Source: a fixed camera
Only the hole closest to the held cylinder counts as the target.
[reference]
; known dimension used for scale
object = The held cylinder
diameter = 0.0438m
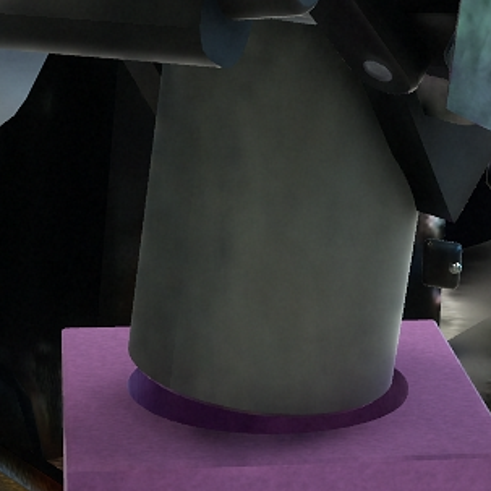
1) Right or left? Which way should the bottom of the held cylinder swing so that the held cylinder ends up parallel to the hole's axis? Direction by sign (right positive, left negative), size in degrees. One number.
6.5
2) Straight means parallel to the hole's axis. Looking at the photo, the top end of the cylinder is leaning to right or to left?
right
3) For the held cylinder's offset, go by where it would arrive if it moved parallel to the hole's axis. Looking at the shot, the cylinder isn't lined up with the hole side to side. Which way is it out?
Left
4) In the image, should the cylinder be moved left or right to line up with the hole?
Right
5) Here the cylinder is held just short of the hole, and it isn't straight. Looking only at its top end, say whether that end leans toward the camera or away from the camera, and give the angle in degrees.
Toward the camera, 2.7°
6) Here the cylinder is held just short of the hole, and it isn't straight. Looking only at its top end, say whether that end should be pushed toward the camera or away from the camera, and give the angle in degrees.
Away from the camera, 2.7°
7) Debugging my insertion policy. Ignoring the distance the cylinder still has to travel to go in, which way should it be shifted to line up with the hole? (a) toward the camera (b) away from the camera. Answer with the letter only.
b
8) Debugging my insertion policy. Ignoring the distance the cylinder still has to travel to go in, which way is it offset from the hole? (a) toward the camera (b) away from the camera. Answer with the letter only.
a
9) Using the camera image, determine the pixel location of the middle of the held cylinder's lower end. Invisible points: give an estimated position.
(260, 365)
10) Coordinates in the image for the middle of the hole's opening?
(269, 383)
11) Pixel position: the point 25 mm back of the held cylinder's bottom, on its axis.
(279, 222)
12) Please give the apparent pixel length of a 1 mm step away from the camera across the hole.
2.0
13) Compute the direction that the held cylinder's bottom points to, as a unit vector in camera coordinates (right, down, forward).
[-0.14, 0.94, 0.31]
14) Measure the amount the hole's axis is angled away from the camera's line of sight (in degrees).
70.4 degrees
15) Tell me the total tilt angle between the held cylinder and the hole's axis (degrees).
7.1 degrees
